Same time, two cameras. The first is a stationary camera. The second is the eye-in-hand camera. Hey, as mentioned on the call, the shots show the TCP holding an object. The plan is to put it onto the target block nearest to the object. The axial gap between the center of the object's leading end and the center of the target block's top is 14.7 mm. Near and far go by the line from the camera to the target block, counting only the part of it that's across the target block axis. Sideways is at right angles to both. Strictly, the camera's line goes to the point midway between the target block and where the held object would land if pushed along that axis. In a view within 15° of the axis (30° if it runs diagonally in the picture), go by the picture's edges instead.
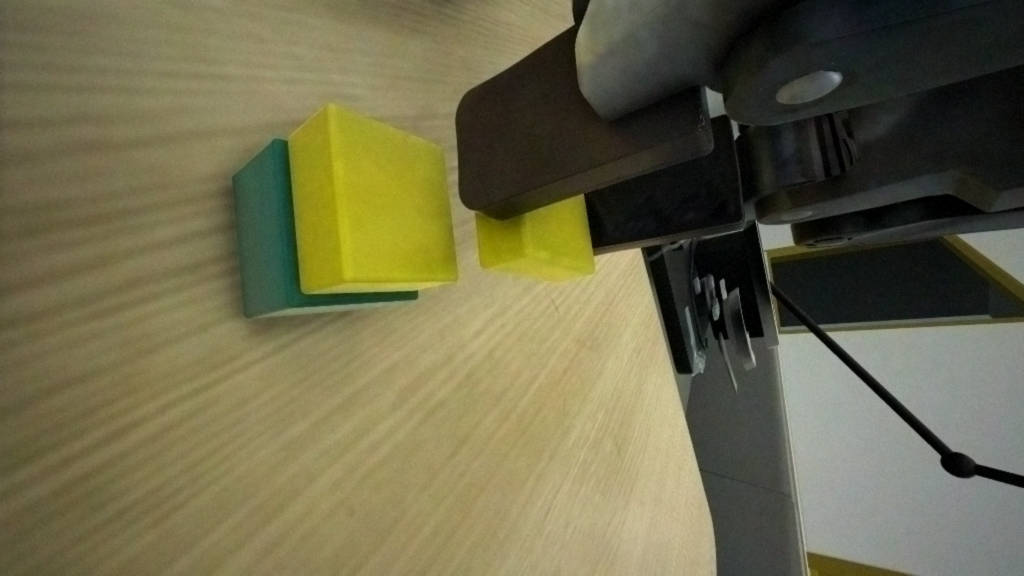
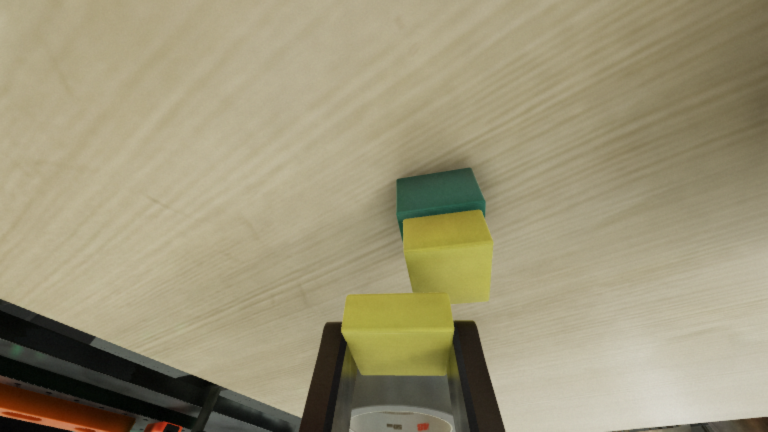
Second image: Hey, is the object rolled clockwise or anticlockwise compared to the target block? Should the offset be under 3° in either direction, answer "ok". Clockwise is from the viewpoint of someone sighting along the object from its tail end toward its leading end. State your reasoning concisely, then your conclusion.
Across its leading end, its midline runs from [355, 320] to [445, 319]
Matched to the target block, that would run from [356, 322] to [445, 316]
So it's rolled about 6° clockwise
So: clockwise
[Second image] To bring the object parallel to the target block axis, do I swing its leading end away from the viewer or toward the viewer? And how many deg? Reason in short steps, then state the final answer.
If it were straight, the object would be seen about 60° from end-on
It's seen about 64° from end-on
Its tail end leans 64 - 60 = 4° away from the viewer, so its leading end points toward the viewer
So: away, 4°
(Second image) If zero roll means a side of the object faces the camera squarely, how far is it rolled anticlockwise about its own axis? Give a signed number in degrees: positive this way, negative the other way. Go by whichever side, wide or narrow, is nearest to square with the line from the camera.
+3
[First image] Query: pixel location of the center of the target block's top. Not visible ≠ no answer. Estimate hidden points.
[403, 202]
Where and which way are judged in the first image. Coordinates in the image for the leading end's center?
[513, 205]
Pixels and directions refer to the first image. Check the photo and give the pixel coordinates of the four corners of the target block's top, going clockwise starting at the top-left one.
[327, 97], [445, 145], [461, 281], [344, 282]
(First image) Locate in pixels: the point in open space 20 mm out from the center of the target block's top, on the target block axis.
[477, 170]
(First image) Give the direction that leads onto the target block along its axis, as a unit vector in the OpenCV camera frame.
[-0.80, 0.14, 0.58]
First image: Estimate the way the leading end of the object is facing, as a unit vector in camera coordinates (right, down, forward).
[-0.80, 0.20, 0.57]
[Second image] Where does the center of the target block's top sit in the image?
[450, 279]
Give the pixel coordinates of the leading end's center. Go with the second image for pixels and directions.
[399, 319]
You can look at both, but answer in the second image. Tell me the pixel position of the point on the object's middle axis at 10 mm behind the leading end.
[400, 353]
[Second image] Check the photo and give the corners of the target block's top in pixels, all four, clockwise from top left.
[402, 252], [495, 241], [490, 302], [415, 308]
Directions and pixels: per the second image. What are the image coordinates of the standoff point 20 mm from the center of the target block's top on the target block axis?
[460, 335]
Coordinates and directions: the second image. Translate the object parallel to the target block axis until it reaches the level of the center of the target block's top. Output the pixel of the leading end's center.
[399, 281]
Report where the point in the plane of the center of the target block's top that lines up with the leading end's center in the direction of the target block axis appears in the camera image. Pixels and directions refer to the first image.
[464, 222]
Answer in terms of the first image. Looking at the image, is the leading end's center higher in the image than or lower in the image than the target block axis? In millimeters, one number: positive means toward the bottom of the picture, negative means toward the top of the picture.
+8.5
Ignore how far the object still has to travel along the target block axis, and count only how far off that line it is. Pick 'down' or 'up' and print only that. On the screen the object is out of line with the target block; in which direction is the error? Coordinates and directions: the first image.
down
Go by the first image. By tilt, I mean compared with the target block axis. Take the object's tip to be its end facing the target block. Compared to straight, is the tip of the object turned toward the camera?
Yes
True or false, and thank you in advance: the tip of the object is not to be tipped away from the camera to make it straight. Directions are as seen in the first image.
False
